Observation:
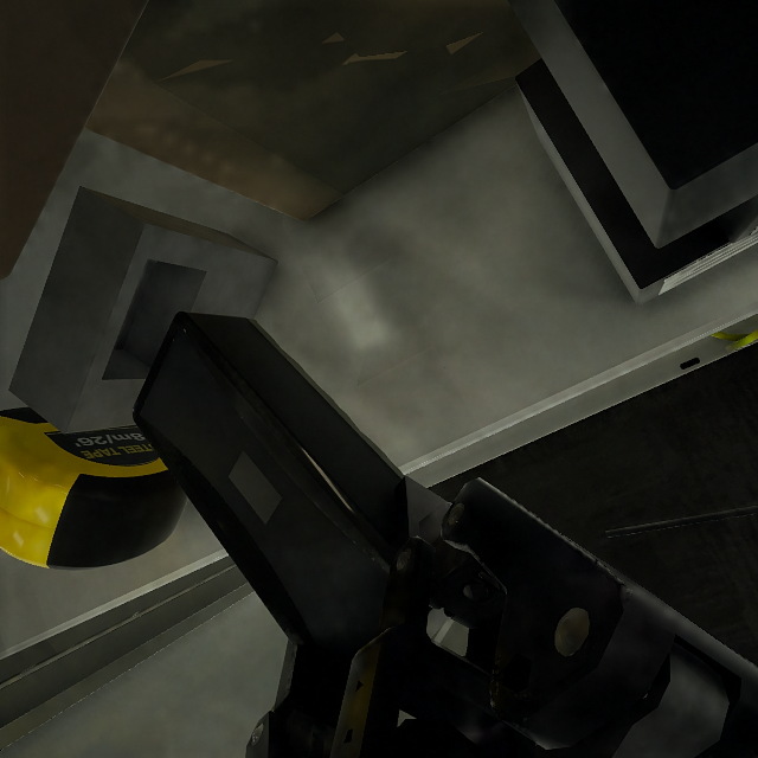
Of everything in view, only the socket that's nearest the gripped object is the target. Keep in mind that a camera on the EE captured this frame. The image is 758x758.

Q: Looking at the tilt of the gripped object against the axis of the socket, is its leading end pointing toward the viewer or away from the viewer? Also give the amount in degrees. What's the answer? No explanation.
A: Away, 7°
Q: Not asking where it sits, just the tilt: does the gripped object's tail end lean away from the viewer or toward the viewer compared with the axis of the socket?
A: Toward
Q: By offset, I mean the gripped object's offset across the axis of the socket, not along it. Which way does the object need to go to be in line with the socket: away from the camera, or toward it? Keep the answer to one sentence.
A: It needs to go away from the camera.
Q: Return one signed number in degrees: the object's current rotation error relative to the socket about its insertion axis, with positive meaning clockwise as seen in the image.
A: -6
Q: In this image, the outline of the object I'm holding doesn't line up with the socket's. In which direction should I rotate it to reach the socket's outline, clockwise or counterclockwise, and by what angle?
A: Clockwise, 6°.
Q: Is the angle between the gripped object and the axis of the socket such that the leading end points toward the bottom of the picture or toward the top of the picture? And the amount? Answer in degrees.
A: Up, 13°
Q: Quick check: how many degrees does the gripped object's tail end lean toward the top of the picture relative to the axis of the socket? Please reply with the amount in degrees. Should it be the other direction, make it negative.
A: -13
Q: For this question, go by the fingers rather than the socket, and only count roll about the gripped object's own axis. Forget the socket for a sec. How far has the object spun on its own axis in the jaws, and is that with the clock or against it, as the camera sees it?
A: 8 degrees against the clock
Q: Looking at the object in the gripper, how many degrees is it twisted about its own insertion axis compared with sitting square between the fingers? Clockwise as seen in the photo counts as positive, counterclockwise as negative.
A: -8°
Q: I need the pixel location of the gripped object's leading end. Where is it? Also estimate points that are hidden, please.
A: (189, 363)
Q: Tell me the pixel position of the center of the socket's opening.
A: (156, 323)
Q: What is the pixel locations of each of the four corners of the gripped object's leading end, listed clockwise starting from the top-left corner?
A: (176, 307), (247, 315), (200, 408), (129, 412)
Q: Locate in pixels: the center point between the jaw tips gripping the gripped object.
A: (376, 559)
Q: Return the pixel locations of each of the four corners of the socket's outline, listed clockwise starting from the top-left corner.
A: (147, 258), (207, 271), (163, 378), (100, 380)
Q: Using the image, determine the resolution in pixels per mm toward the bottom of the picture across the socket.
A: 2.7
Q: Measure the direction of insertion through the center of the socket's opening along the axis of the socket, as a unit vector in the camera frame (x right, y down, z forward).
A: [-0.81, -0.48, 0.33]
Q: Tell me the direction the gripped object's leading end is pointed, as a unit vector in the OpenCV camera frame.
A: [-0.65, -0.61, 0.45]
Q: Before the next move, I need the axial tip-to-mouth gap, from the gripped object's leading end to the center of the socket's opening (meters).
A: 0.023 m
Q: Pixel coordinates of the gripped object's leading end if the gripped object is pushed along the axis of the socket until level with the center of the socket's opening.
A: (145, 334)
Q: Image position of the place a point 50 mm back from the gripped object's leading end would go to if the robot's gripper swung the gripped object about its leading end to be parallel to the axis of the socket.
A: (296, 433)
